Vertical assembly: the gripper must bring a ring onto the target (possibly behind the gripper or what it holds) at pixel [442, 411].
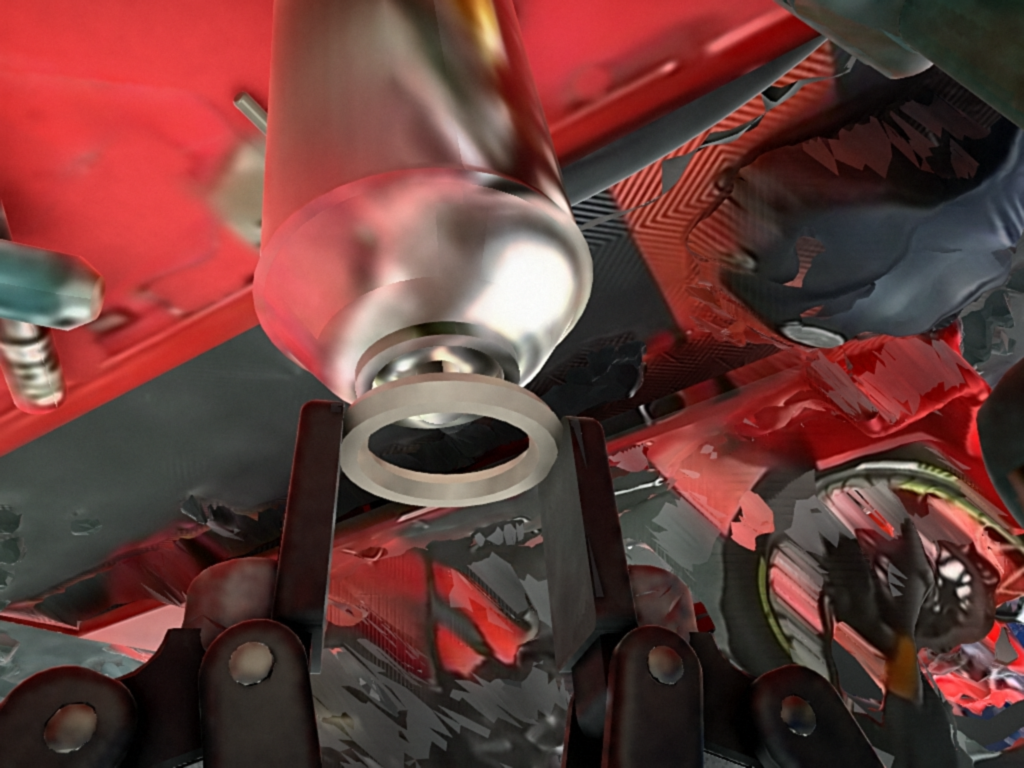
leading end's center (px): (449, 433)
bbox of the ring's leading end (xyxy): [336, 369, 558, 483]
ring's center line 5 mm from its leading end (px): (449, 458)
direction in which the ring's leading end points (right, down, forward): [-0.05, -0.82, 0.57]
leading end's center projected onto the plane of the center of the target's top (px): (447, 420)
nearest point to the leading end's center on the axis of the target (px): (443, 424)
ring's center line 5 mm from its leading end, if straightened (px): (452, 458)
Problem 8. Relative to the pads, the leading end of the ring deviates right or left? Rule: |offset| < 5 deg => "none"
none
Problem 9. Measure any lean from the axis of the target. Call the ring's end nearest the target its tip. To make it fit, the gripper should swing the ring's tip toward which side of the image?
Left
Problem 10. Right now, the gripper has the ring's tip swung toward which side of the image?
Right
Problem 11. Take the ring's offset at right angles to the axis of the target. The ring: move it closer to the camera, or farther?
Closer
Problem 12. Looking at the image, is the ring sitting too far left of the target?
No
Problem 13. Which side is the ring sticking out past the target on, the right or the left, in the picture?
right
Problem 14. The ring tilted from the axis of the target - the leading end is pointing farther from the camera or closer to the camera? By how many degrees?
farther, 1 deg
